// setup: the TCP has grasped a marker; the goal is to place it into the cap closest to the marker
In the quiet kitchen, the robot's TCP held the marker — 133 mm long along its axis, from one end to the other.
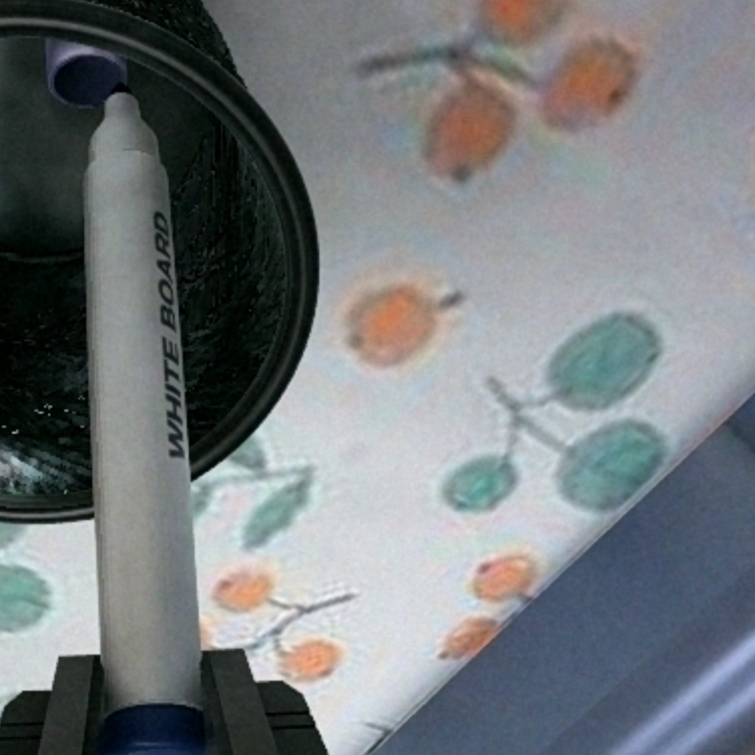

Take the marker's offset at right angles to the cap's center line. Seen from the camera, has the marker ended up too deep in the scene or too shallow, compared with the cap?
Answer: Too shallow
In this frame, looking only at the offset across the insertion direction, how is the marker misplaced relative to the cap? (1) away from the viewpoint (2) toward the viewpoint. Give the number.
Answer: 2
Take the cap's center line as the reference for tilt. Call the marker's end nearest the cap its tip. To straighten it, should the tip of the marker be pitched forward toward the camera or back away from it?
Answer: The tip should be pitched forward toward the camera.
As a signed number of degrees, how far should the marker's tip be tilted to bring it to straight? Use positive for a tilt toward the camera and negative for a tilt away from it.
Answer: +11°
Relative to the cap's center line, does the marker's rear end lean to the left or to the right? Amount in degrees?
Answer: Left, 1 degree
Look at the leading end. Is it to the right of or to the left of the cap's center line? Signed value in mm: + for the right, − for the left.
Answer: 6
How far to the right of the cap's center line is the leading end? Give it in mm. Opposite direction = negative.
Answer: 6
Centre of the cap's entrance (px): [87, 82]
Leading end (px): [120, 85]
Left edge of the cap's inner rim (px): [53, 84]
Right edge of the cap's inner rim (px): [122, 79]
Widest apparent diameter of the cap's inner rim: 68 px
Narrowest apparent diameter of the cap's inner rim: 46 px
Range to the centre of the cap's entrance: 22.9 cm
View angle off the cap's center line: 50 degrees
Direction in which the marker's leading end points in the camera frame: [-0.04, -0.86, 0.51]
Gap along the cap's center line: 4 mm
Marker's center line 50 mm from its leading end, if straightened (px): [138, 313]
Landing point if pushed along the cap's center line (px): [119, 69]
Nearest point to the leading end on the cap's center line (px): [88, 97]
